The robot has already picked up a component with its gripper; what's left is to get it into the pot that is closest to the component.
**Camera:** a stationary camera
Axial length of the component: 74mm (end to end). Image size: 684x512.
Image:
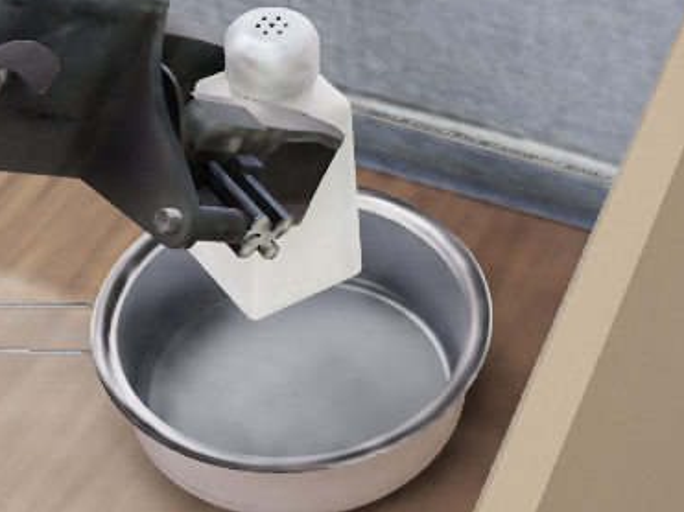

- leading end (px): (273, 261)
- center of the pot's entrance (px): (290, 312)
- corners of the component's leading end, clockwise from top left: (182, 247), (292, 201), (364, 274), (252, 325)
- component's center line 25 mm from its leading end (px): (272, 187)
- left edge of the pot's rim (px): (104, 330)
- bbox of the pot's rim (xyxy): [105, 189, 476, 457]
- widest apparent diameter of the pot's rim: 371 px
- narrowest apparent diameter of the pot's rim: 269 px
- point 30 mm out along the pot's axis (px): (282, 226)
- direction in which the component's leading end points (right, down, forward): [-0.01, 0.76, 0.65]
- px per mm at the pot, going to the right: 4.0
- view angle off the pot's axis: 44°
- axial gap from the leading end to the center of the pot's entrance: 3.7 mm
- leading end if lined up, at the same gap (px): (289, 302)
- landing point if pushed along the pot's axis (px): (274, 271)

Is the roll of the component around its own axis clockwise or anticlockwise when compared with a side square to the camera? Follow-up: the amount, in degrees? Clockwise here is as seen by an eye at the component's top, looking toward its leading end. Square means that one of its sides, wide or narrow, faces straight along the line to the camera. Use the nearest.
32° anticlockwise

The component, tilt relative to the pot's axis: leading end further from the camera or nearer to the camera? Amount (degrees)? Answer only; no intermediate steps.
1° nearer

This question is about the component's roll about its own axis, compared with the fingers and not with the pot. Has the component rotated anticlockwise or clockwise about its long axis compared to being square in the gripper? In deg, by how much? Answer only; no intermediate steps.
0°

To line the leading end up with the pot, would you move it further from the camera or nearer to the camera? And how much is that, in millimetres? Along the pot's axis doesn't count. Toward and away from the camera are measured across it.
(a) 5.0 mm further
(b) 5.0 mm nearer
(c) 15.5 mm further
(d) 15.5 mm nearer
d

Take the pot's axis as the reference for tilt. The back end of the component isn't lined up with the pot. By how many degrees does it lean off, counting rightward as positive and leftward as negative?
+4°

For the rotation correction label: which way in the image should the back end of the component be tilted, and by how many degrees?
Left, 4°
